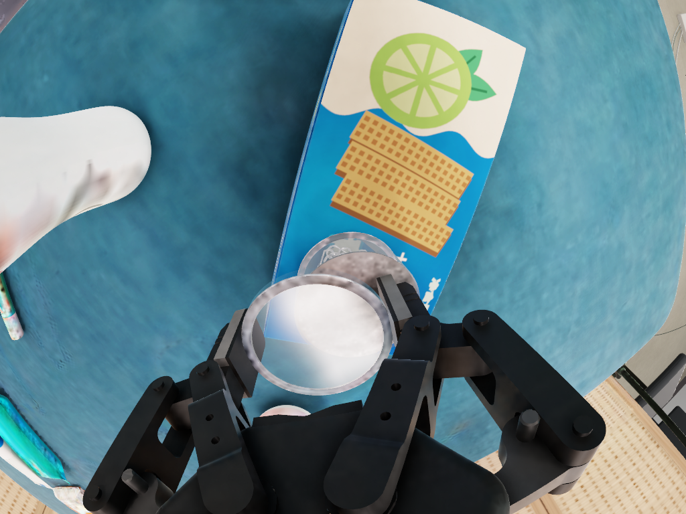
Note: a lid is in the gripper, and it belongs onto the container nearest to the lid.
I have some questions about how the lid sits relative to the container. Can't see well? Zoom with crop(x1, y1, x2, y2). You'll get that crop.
crop(140, 134, 520, 514)
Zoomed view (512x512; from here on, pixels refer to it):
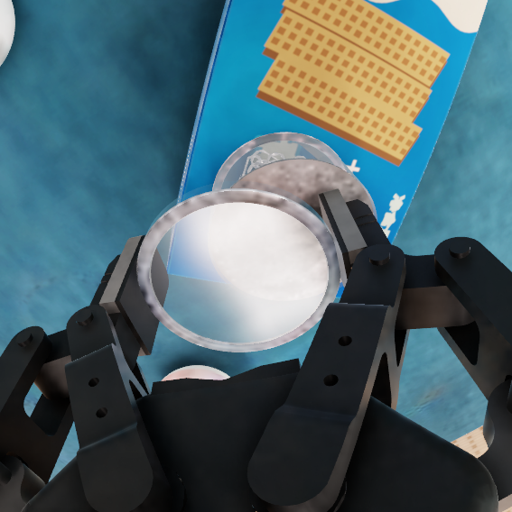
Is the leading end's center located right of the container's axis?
No
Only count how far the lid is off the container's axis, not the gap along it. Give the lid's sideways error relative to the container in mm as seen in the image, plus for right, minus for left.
-19.5 mm
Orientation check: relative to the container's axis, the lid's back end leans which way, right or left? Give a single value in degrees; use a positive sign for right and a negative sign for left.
-3.1
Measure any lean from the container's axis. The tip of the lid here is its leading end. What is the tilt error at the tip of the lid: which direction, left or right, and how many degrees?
Right, 3.1°
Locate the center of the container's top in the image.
[294, 237]
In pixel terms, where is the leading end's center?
[239, 270]
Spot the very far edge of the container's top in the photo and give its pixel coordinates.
[304, 300]
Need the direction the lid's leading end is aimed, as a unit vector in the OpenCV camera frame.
[-0.07, -0.38, 0.92]
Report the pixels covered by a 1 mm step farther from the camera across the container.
2.4
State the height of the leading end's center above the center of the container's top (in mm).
15.4 mm
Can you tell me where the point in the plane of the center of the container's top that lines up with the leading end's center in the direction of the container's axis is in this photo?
[236, 243]
